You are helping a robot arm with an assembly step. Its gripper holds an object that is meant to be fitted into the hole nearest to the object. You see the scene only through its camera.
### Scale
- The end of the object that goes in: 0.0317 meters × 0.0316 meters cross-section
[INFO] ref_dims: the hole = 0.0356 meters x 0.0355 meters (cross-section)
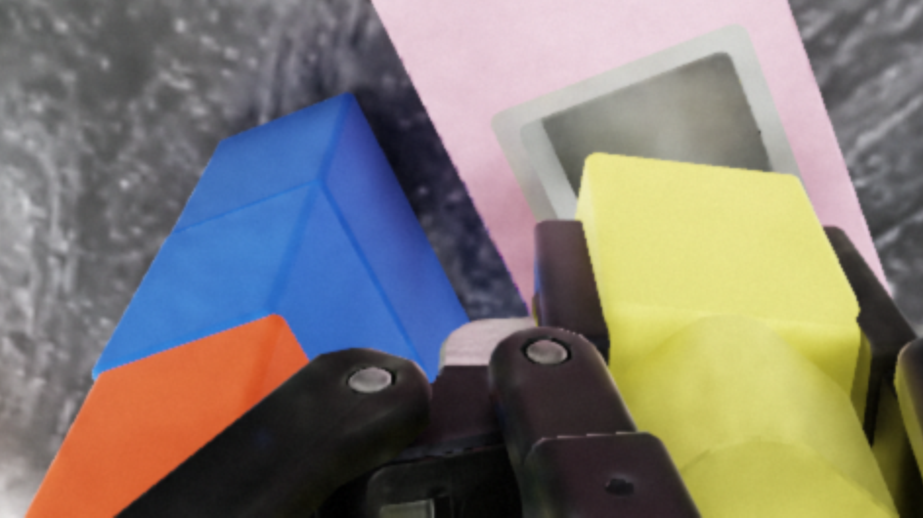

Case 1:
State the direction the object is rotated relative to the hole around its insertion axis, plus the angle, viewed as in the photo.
clockwise, 31°

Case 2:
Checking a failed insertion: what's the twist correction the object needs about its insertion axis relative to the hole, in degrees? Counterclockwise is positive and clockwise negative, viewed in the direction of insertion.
31°

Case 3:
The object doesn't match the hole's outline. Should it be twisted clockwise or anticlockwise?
anticlockwise

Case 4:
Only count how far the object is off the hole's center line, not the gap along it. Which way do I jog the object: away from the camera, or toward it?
toward

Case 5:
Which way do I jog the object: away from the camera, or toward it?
toward
